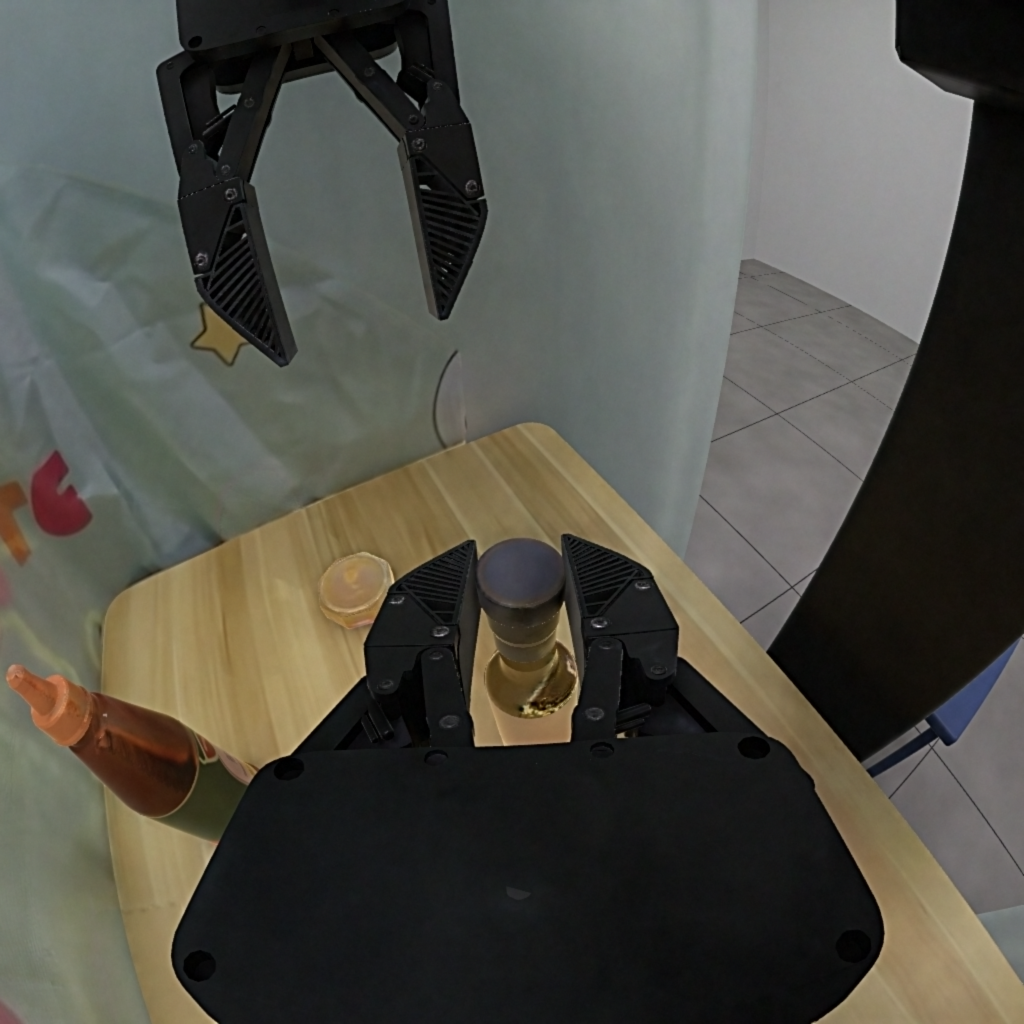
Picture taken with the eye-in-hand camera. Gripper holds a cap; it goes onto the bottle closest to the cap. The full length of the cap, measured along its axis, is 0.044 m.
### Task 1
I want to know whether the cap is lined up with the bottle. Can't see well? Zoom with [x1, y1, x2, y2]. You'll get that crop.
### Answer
[440, 550, 600, 710]
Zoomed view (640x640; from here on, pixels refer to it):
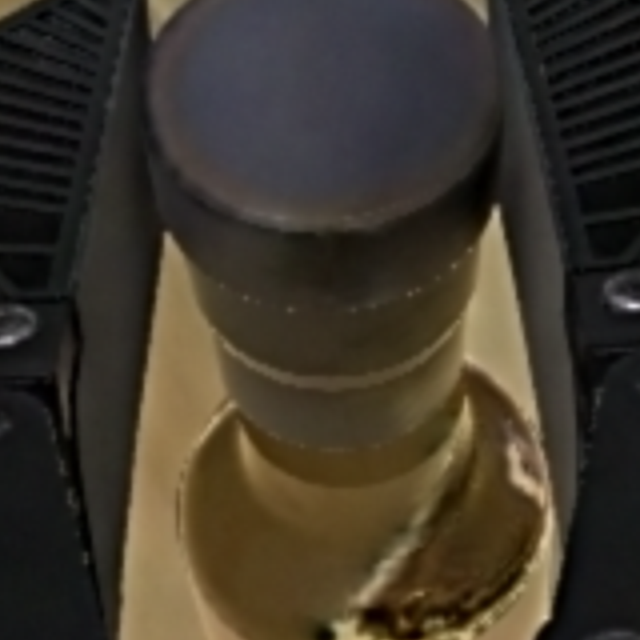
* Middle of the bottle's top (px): (350,384)
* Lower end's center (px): (340,344)
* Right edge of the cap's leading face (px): (465,329)
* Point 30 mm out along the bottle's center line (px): (332,233)
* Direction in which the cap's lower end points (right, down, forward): [0.07, 0.71, 0.70]
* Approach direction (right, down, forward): [0.08, 0.69, 0.72]
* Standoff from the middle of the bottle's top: 3.6 mm
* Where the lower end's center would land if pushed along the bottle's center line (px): (342,361)
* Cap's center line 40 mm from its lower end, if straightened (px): (313,124)
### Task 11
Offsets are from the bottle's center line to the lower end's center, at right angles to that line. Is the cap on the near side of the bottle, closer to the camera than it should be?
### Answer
No
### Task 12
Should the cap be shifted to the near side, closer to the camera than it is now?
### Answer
Yes
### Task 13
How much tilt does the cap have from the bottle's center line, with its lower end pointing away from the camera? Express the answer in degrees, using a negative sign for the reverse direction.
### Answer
-2
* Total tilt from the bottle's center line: 2 degrees
